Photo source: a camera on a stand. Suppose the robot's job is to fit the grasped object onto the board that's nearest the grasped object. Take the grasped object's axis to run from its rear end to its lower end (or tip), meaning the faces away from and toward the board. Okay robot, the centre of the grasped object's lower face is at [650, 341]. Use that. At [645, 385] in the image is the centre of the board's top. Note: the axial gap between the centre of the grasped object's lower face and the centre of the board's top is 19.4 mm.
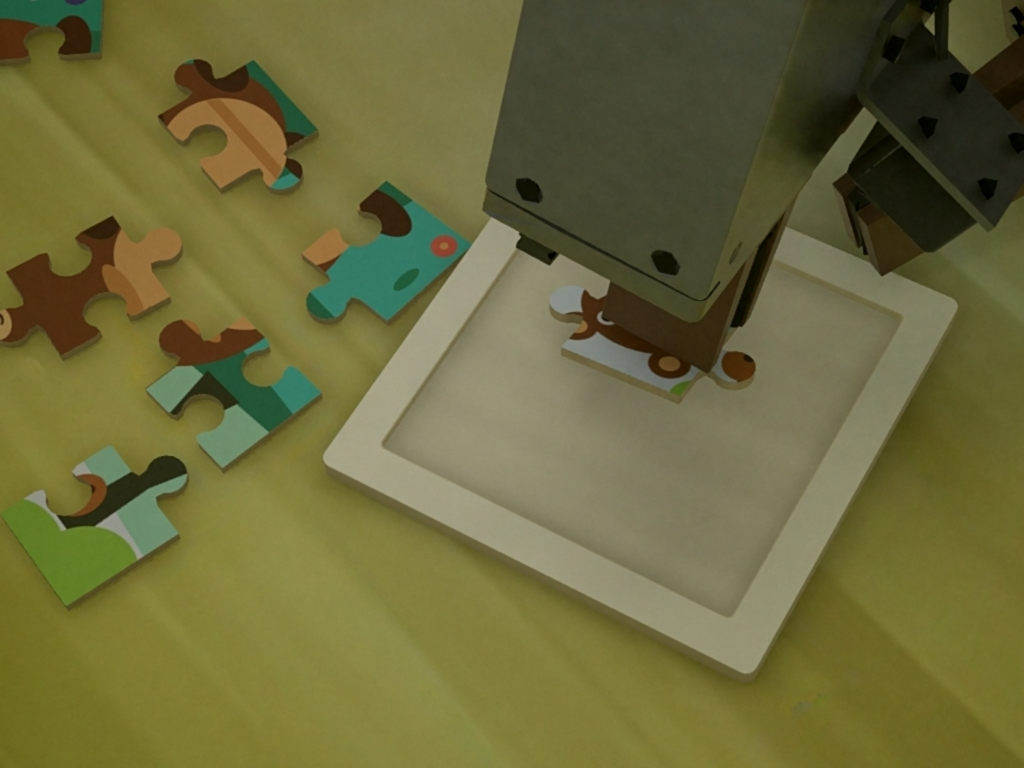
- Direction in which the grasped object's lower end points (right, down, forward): [-0.03, 0.72, 0.69]
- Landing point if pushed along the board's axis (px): [648, 387]
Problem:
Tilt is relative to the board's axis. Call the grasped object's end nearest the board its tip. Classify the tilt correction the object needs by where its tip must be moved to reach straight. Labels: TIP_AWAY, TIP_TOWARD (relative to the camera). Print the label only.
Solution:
TIP_AWAY
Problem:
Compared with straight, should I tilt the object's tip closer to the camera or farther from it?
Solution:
Farther from the camera.
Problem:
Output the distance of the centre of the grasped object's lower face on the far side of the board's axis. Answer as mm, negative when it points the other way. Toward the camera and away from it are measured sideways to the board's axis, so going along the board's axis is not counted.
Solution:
-0.4
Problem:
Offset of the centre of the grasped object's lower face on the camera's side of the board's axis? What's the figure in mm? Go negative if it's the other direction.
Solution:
0.4
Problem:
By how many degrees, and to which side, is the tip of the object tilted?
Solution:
3° to the left
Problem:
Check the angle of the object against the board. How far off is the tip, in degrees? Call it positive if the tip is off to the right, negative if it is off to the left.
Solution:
-3°
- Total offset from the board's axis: 0.9 mm
